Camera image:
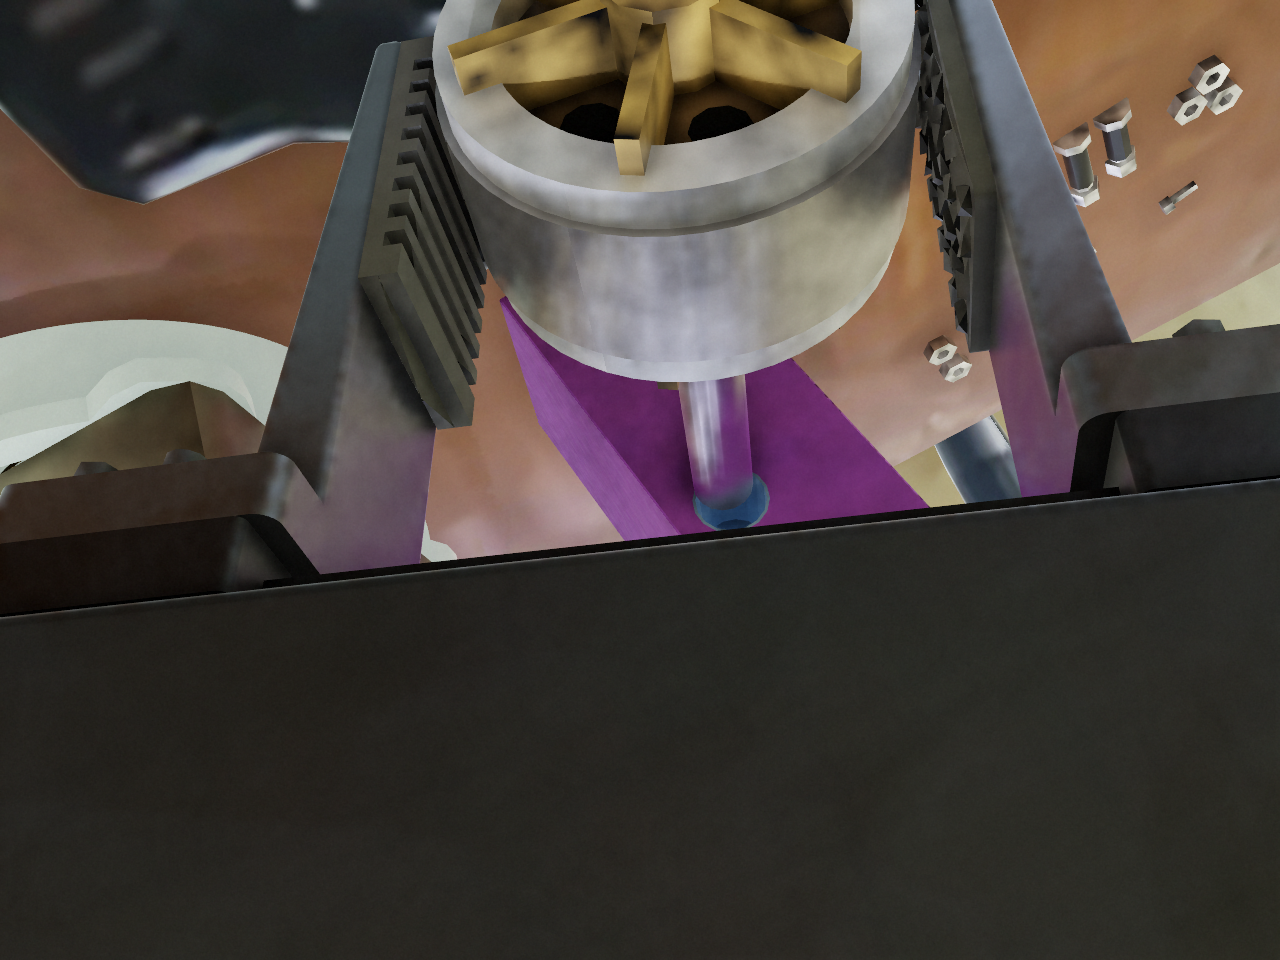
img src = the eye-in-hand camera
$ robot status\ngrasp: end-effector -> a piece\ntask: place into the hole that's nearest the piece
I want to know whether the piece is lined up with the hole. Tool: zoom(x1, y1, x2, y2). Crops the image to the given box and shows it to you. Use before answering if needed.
zoom(610, 370, 810, 570)
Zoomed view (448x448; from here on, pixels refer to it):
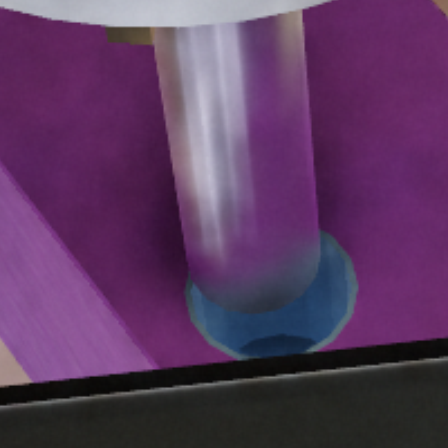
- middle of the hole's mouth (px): (271, 289)
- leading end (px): (253, 256)
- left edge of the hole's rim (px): (191, 297)
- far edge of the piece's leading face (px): (247, 201)
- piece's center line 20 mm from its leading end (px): (235, 103)
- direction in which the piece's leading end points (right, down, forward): [0.12, 0.53, 0.84]
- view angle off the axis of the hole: 31.7°
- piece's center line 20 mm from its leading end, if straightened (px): (236, 101)
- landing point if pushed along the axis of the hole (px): (254, 259)
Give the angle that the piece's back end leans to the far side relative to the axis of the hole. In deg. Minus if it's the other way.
-0.5
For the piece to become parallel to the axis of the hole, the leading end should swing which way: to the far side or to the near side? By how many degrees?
0.5° to the near side
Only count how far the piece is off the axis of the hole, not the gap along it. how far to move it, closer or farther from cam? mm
closer, 3 mm
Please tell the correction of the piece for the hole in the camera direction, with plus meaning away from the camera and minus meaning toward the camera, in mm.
-3 mm
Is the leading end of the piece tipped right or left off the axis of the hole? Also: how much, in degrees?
0.1° right
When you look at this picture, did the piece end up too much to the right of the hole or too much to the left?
left
